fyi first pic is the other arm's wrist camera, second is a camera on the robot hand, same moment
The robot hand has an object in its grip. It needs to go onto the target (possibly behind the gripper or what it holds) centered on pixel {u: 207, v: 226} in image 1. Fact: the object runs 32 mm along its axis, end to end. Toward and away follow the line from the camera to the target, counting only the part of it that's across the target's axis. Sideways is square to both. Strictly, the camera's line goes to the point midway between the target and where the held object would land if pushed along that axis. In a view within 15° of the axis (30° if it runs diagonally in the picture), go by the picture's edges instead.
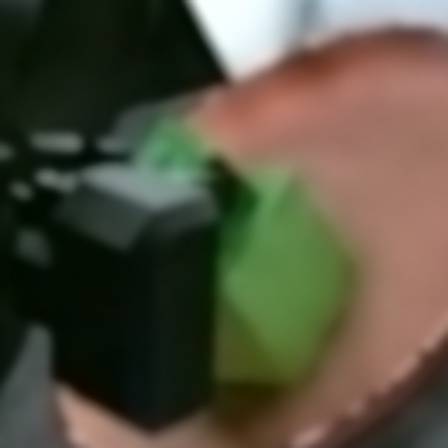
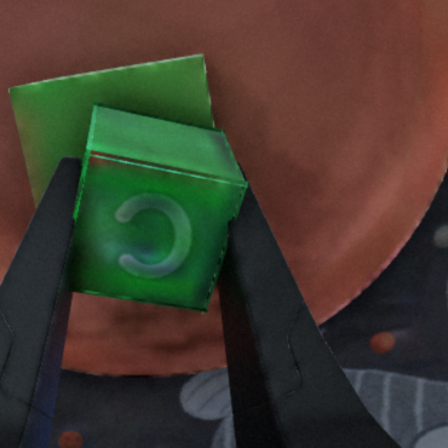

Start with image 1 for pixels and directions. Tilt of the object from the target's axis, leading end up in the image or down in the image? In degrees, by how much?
up, 6°
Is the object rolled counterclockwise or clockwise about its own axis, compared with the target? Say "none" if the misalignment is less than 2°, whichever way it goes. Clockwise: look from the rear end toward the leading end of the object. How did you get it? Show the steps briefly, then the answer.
Across its leading end, its midline runs from (180, 258) to (241, 180)
Matched to the target, that would run from (192, 263) to (228, 175)
So it's rolled about 23° clockwise
Answer: clockwise
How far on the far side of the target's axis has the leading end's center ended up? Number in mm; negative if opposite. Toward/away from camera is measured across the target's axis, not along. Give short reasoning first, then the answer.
Image 1: leading end at (210, 219), target at (207, 226)
Image 2: leading end at (146, 174), target at (122, 168)
Let g be the gap along the axis, d the offset away from image 1's camera, and s the offset downward in image 1
s ≈ -2.4 mm
In image 1 it looks 1.2 mm out along the axis: 0.82 g + 0.57 d = 1.2
In image 2 it looks 5.9 mm across the axis (right is positive): -1.0 d + 0.09 s = 5.9
Solving: g = 5.7 mm, d = -6.1 mm
Answer: -6.1
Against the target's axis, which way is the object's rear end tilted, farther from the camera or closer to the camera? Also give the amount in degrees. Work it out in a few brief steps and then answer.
If it were straight, the object would be seen about 55° from end-on
It's seen about 46° from end-on
Its rear end leans 55 - 46 = 9° closer to the camera, so its leading end points farther from the camera
Answer: closer, 9°
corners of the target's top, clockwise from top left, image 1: (191, 168), (294, 167), (225, 291), (122, 286)
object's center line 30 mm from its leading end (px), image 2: (150, 233)
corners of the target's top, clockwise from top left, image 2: (6, 87), (203, 55), (231, 244), (49, 270)
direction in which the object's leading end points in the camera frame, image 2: [-0.09, -0.42, 0.90]
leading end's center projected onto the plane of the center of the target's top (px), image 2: (148, 169)
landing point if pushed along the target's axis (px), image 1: (218, 230)
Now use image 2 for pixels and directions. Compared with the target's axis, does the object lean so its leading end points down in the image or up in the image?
up
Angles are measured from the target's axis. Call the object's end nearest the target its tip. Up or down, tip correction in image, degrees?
Down 10°
